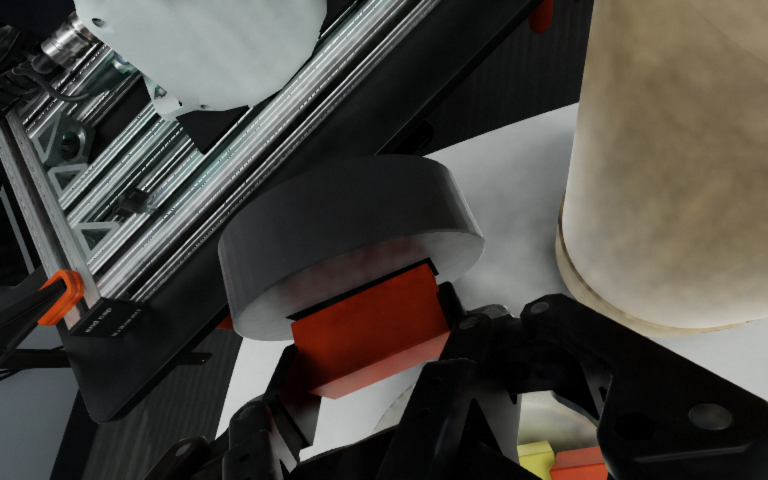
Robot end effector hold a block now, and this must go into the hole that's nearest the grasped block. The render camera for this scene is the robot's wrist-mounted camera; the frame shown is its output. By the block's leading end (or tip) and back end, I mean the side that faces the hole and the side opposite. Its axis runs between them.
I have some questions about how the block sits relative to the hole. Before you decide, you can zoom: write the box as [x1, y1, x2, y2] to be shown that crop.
[150, 140, 480, 470]
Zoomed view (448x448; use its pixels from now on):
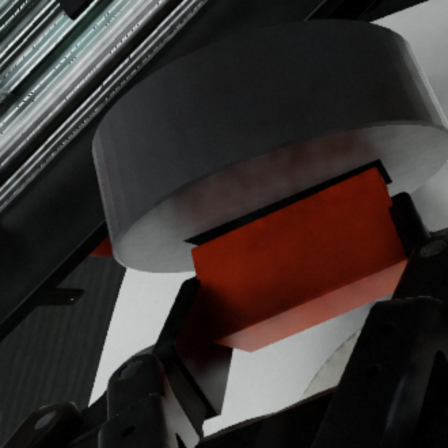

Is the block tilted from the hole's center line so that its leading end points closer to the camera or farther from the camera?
farther

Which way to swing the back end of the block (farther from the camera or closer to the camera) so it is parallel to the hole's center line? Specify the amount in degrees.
farther, 9°

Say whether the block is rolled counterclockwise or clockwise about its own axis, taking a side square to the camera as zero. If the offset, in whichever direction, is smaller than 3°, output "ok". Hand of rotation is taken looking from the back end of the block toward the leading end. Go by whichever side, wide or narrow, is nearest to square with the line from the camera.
counterclockwise

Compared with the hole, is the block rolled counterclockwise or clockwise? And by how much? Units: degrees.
0°

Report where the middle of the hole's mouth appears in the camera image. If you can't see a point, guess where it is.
(293, 210)

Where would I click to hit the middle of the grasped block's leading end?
(296, 221)

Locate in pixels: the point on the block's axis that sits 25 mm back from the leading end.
(321, 300)

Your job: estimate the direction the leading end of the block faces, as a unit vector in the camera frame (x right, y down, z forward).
[-0.31, -0.80, 0.52]

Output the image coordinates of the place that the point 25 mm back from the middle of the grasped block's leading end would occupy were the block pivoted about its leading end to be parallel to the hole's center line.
(323, 302)

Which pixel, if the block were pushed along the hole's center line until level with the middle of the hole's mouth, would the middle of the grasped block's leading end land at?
(291, 208)

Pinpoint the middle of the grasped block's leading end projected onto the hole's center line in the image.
(298, 223)

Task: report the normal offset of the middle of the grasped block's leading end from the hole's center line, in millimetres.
2.3 mm
